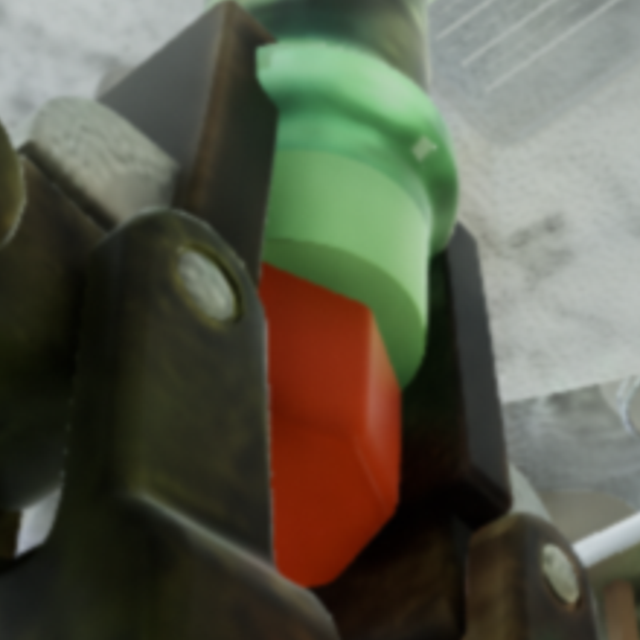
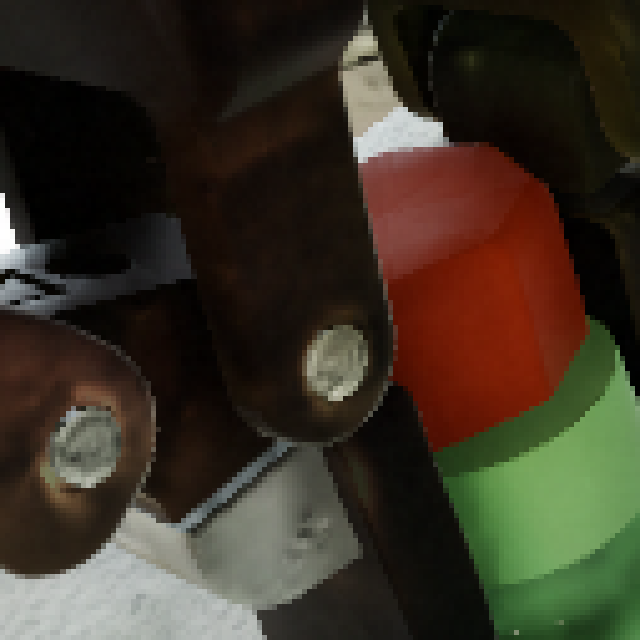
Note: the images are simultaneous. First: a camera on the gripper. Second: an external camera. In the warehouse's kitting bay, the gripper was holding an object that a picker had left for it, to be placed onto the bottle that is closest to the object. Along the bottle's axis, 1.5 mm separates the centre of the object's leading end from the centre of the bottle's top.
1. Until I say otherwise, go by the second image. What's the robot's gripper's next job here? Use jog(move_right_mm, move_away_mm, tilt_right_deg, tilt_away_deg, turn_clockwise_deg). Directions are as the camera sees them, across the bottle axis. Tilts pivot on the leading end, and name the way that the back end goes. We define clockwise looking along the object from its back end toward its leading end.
jog(2.7, -3.4, -4, 0, 0)
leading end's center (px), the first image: [247, 381]
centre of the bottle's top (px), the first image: [286, 343]
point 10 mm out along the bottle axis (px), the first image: [277, 440]
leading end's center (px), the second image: [431, 363]
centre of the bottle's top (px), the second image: [479, 386]
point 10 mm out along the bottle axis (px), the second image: [436, 278]
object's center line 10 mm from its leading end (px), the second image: [397, 253]
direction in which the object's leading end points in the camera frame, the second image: [0.26, 0.78, 0.57]
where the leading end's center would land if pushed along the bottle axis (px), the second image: [437, 378]
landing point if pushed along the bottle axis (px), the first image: [248, 368]

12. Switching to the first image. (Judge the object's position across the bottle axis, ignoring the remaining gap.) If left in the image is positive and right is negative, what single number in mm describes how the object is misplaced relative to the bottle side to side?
+2.8 mm

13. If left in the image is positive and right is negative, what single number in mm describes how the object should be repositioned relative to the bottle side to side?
-2.8 mm
